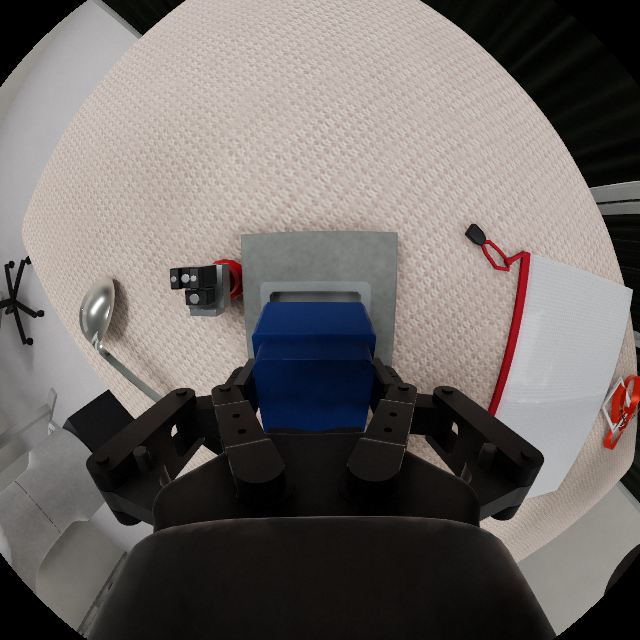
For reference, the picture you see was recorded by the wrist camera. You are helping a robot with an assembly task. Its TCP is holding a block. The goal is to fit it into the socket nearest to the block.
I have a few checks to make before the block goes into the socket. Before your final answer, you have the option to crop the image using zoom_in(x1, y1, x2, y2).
zoom_in(270, 240, 450, 420)
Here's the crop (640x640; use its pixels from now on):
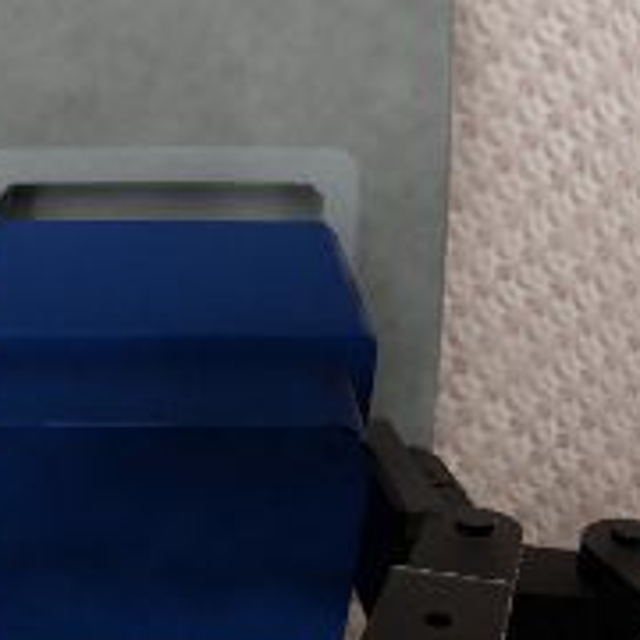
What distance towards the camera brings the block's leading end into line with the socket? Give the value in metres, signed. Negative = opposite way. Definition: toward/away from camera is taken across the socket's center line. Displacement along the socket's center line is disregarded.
0.0004
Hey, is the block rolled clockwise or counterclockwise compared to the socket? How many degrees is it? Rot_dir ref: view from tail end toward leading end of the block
clockwise, 1°
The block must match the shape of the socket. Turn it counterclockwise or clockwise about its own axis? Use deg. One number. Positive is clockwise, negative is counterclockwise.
-1
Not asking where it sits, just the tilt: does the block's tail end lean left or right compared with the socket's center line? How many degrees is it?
right, 7°
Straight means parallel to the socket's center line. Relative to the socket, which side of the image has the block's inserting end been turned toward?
Left
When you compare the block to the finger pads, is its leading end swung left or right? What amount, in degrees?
right, 1°
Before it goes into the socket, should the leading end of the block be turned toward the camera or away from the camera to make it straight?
away
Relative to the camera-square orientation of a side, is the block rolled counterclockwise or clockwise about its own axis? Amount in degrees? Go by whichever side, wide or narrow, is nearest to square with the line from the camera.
counterclockwise, 1°
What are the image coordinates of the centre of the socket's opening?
(160, 345)
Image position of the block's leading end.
(158, 376)
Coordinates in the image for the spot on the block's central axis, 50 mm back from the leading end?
(156, 575)
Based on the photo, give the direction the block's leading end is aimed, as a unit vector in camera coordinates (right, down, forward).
[-0.01, -0.46, 0.89]
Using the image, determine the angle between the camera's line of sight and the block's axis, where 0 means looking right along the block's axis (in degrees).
33°
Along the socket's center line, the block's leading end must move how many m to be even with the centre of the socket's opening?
0.0164 m
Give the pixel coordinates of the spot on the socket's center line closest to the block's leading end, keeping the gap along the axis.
(152, 373)
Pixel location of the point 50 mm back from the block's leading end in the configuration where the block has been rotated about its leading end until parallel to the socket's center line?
(125, 505)
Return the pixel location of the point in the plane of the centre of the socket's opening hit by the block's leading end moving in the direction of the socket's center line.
(165, 348)
